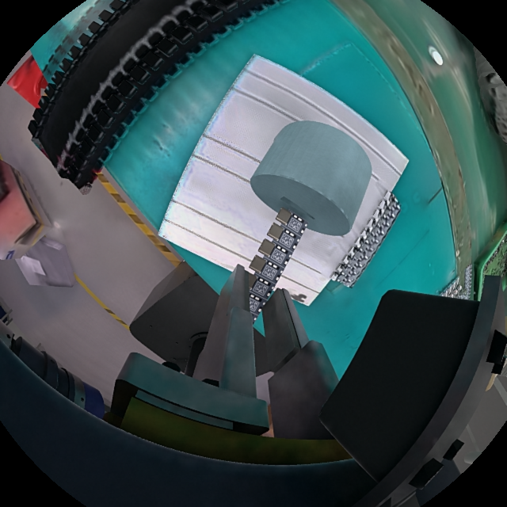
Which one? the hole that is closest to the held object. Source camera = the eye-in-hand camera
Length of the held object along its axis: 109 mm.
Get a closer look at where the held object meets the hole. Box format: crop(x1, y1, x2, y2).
crop(220, 190, 370, 340)
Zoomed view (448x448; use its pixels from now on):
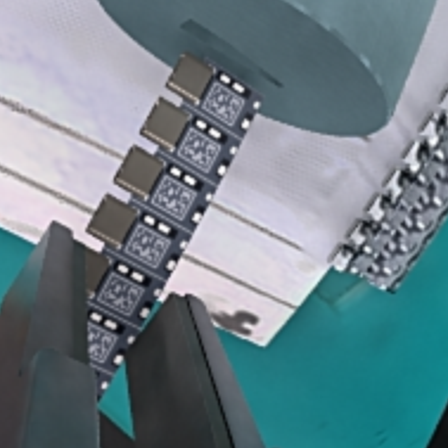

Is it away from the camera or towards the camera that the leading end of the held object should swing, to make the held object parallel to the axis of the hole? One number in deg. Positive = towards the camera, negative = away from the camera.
0

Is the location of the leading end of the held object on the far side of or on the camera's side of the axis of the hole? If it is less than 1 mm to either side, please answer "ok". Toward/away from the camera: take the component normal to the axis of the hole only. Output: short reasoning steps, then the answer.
Leading end at (227, 71), hole at (234, 54)
Gap along the axis ≈ 1.6 mm
Pushed straight in, it lands at (230, 65)
Its miss has a component of 11.0 px away from the camera
Scale that way ≈ 1.61 px/mm
Offset = 11.0 / 1.61 = 6.8 mm
=> far side
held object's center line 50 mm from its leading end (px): (112, 289)
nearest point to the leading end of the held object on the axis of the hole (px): (231, 61)
